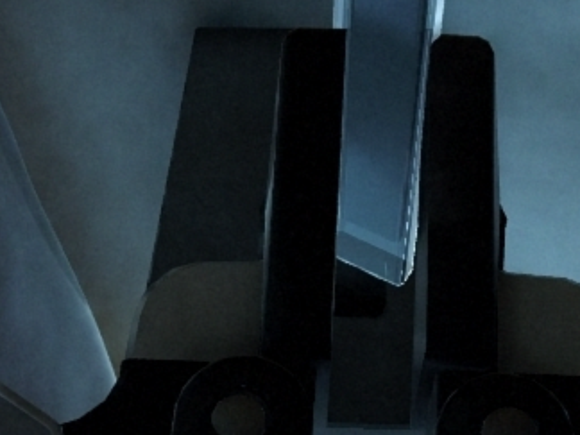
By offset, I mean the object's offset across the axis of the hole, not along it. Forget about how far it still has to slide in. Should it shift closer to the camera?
No
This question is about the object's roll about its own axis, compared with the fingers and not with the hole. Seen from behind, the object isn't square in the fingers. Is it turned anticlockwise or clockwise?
clockwise
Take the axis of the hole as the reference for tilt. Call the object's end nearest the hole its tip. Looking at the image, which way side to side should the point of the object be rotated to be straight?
Right
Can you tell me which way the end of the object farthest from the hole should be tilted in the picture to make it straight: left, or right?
Left
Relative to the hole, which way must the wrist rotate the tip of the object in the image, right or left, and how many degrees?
Right, 5 degrees
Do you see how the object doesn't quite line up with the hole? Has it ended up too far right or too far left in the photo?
It's ended up too far right.
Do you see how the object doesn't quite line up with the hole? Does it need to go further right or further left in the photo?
It needs to go further left.
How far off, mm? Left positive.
-6 mm
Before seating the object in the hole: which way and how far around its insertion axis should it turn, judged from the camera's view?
counterclockwise 25°
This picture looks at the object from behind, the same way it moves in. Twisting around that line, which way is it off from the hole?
Clockwise.
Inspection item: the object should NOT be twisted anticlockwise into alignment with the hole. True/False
False
